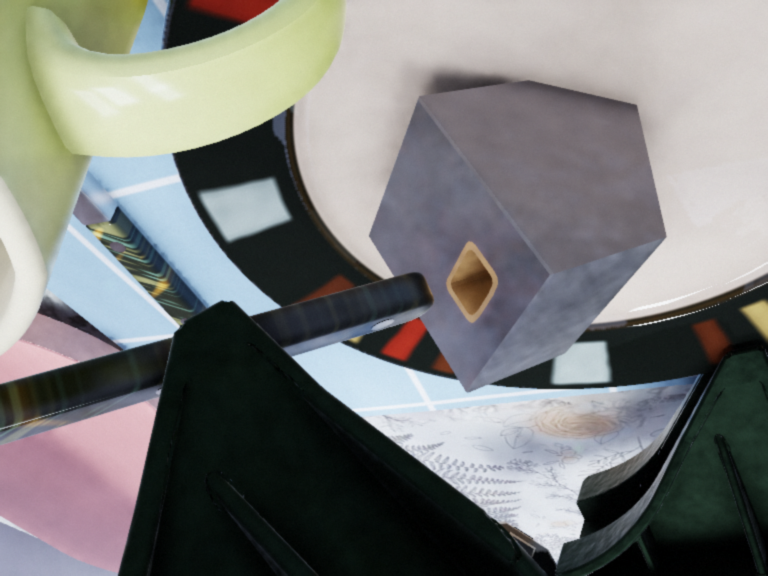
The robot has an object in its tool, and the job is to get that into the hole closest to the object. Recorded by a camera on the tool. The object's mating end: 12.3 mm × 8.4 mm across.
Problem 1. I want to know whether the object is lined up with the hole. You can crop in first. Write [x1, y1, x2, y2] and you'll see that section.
[190, 120, 500, 430]
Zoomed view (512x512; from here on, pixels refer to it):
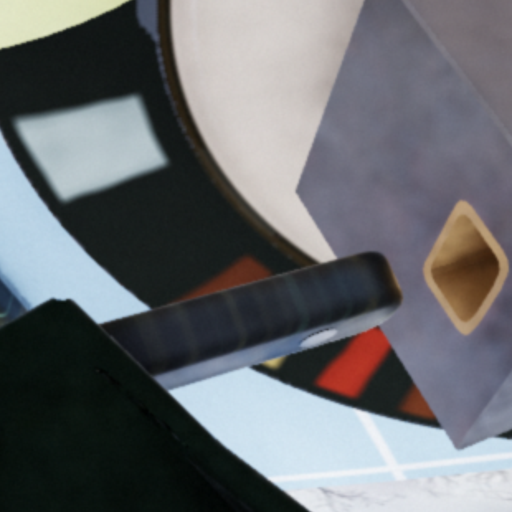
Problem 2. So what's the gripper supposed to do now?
Swing the object's rear end 3 degrees toward the camera, pivoting on its leading end. Roll it 13 degrees counterclockwise, as seen from its rear end. Move the object 1.1 mm down in the image and 4.5 mm toward the camera. Then push it straight in.
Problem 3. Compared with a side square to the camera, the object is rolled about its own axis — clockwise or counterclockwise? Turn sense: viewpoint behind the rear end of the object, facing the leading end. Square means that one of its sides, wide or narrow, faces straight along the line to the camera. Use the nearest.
counterclockwise
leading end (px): (389, 285)
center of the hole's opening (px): (464, 270)
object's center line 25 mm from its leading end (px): (223, 332)
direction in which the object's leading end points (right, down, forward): [0.88, -0.24, 0.41]
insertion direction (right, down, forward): [0.85, -0.25, 0.47]
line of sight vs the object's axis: 62 degrees
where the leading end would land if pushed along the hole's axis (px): (444, 268)
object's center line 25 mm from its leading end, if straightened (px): (228, 334)
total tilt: 4 degrees
